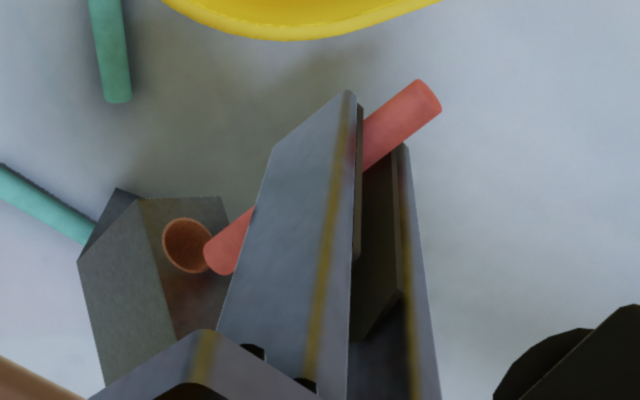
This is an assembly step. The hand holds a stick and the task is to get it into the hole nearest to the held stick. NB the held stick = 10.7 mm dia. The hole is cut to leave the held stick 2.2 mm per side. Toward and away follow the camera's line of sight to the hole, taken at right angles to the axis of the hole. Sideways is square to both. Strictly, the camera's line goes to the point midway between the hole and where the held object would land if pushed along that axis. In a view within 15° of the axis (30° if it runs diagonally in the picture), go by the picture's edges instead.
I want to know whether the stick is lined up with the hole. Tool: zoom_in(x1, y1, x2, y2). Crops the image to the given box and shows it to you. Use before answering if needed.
zoom_in(110, 180, 280, 350)
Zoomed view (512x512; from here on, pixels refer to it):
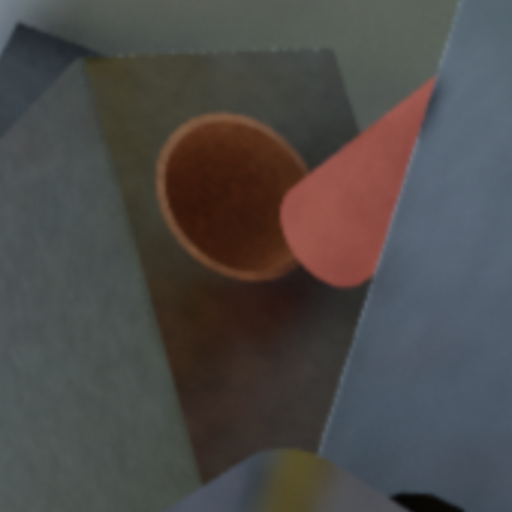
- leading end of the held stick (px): (324, 237)
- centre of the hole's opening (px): (240, 195)
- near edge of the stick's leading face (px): (295, 261)
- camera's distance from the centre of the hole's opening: 16.9 cm
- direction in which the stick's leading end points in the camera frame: [-0.72, 0.54, 0.44]
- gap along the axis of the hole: 5.7 mm
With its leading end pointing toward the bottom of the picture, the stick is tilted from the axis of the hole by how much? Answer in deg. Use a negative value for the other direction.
0.3
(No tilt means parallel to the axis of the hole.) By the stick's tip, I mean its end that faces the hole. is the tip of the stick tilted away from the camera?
no
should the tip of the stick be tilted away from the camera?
yes
